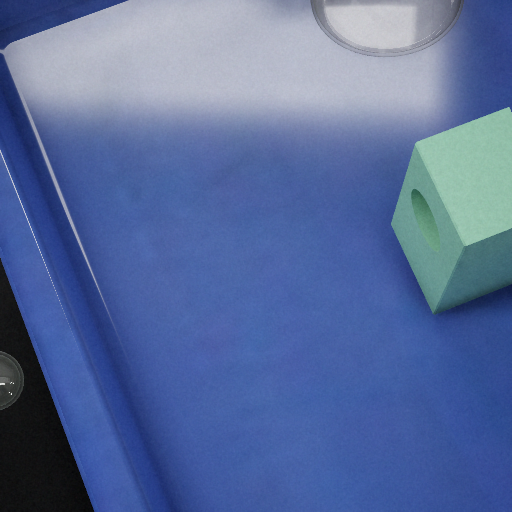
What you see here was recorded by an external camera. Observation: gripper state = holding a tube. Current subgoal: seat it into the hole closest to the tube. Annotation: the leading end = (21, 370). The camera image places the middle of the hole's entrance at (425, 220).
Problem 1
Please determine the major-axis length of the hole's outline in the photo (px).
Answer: 67 px
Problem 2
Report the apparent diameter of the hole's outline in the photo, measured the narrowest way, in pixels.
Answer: 17 px
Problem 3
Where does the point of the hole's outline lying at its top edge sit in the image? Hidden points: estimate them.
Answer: (413, 189)
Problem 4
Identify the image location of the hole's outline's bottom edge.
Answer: (437, 251)
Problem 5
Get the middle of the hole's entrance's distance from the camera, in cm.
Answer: 48.5 cm
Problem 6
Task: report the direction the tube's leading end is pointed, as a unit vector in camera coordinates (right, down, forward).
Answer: [0.94, -0.35, -0.04]
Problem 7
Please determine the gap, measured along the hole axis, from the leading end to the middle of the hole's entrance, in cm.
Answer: 13.9 cm
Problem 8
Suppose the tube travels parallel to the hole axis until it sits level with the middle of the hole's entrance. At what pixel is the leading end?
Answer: (432, 211)
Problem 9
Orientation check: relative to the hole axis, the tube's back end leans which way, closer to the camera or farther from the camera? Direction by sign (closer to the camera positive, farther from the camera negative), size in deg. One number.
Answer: -11
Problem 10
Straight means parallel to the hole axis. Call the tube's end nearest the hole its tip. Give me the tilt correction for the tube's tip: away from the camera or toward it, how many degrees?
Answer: Away from the camera, 11°
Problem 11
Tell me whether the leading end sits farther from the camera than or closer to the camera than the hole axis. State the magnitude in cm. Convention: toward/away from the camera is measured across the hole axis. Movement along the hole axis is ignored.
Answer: Closer, 1.2 cm
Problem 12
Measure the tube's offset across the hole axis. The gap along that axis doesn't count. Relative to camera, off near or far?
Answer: Near
